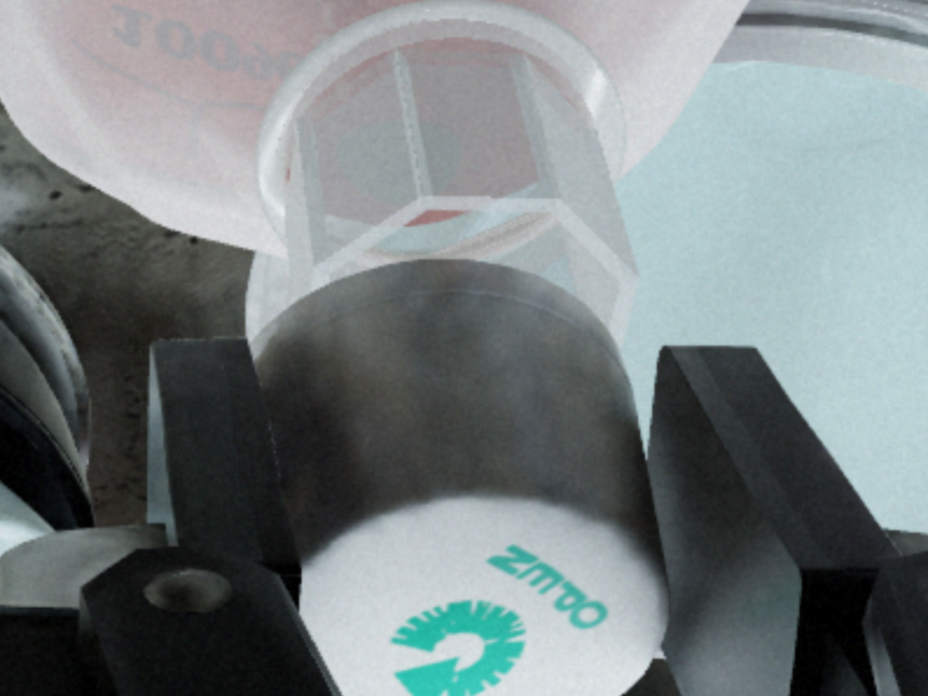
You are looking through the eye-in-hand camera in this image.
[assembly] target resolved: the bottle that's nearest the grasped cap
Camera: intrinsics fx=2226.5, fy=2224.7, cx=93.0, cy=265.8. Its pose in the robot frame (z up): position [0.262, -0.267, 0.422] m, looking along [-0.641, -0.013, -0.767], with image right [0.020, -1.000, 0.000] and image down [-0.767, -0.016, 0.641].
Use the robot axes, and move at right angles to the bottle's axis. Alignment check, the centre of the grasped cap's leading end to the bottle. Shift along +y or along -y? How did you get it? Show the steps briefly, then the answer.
Move right ≈ 4.7 mm, along [0.25, -0.97, 0.00]
Move farther from the camera ≈ -3.6 mm, along [-0.97, -0.25, 0.00]
y: 4.7 × -0.97 + -3.6 × -0.25 = -3.7 mm
Answer: -y

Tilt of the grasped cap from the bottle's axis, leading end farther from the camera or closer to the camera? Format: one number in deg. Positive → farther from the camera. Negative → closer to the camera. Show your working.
Leading end at (422, 412)
20 mm back along its center line: (453, 601)
If it were straight, that would be at (452, 601)
The difference has a component of 0.0 px farther from the camera
At about 9.05 px/mm, that's 0.0 / 9.05 = 0.0 mm
Its tail end leans asin(0.0 / 20) = 0° that way
Answer: 0

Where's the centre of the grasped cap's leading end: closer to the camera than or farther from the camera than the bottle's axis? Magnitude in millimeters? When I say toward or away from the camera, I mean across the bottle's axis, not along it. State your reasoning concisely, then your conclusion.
Leading end at (422, 412), bottle at (466, 324)
Gap along the axis ≈ 5.6 mm
Pushed straight on, it lands at (414, 366)
Its miss has a component of 32.8 px farther from the camera
Scale that way ≈ 9.02 px/mm
Offset = 32.8 / 9.02 = 3.6 mm
Answer: 3.6 mm farther

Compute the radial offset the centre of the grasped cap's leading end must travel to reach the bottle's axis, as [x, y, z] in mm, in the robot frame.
[4.7, -3.7, 0.0]

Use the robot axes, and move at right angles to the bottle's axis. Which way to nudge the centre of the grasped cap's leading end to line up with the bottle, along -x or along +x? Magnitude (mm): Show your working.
Move right ≈ 4.7 mm, along [0.25, -0.97, 0.00]
Move farther from the camera ≈ -3.6 mm, along [-0.97, -0.25, 0.00]
x: 4.7 × 0.25 + -3.6 × -0.97 = 4.7 mm
Answer: 4.7 mm +x

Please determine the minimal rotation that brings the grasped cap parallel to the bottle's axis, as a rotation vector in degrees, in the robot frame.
[0, 0, 0]

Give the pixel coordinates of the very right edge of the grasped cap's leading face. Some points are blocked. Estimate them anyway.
(629, 378)

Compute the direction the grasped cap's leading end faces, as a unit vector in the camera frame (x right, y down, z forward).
[0.00, -0.64, 0.77]

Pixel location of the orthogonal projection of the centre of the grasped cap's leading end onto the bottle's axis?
(475, 370)
